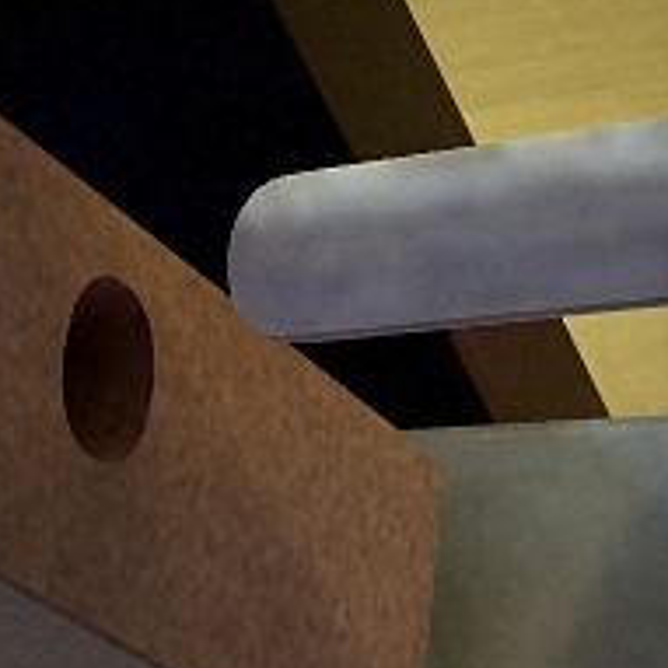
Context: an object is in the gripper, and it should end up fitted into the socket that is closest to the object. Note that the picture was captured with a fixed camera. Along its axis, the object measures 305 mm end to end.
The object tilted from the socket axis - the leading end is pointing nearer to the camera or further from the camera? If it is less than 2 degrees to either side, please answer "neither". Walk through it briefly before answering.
Leading end at (246, 264)
20 mm back along its center line: (512, 231)
If it were straight, that would be at (527, 232)
The difference has a component of 13.5 px nearer to the camera
At about 6.62 px/mm, that's 13.5 / 6.62 = 2.0 mm
Its rear end leans asin(2.0 / 20) = 6° that way, so its leading end points further from the camera
So: Further
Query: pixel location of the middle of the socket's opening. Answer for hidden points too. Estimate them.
(109, 370)
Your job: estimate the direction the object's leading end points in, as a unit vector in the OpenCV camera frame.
[-0.77, 0.10, 0.63]
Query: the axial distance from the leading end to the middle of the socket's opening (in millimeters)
11.1
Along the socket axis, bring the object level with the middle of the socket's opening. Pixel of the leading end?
(106, 280)
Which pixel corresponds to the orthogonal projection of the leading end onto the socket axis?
(250, 357)
